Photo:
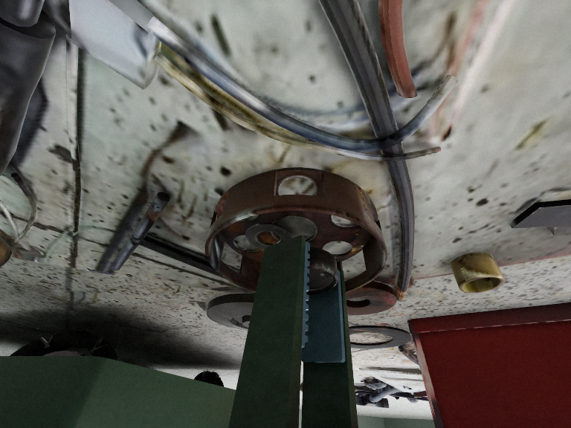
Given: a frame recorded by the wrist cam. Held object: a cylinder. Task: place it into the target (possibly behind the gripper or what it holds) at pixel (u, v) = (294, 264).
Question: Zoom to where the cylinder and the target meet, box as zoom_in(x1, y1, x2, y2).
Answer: zoom_in(100, 78, 450, 428)
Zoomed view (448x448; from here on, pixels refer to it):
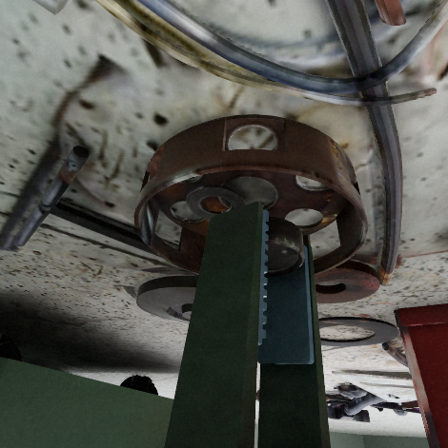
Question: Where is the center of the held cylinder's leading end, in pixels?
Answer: (263, 236)
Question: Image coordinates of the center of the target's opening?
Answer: (249, 239)
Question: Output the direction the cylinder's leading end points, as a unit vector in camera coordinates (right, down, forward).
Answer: [0.05, -0.76, 0.65]
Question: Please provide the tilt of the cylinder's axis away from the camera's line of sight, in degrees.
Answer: 61 degrees
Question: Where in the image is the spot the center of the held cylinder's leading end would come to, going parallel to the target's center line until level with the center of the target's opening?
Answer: (263, 234)
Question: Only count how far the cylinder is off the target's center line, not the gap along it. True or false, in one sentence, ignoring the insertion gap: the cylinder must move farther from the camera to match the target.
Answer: True, it must move farther from the camera.
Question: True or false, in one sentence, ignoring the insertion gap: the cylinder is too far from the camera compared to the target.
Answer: False, it is not too far from the camera.
